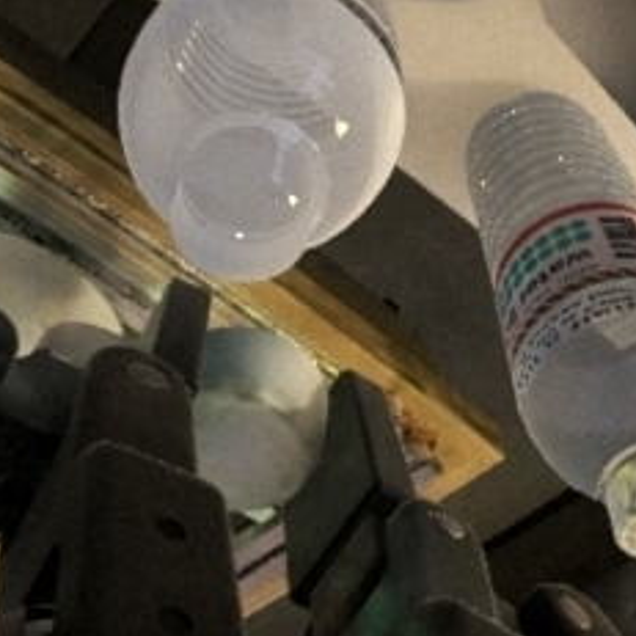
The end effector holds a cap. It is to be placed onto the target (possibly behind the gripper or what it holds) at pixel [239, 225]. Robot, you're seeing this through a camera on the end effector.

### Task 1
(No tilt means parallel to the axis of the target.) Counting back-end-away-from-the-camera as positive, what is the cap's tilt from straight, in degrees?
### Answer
-5 degrees
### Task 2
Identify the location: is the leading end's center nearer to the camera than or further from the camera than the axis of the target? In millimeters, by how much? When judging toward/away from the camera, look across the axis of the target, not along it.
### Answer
17.1 mm further
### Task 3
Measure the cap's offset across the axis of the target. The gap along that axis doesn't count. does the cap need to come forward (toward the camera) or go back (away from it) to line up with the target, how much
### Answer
forward, 17.1 mm
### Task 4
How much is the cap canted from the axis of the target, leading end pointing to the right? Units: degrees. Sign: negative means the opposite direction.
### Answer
4
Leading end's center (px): (244, 396)
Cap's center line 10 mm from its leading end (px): (234, 437)
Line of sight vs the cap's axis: 40°
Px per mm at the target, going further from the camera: 4.9
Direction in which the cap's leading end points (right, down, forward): [0.15, -0.66, 0.74]
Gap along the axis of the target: 23.5 mm
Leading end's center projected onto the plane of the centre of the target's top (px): (256, 307)
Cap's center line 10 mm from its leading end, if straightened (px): (238, 441)
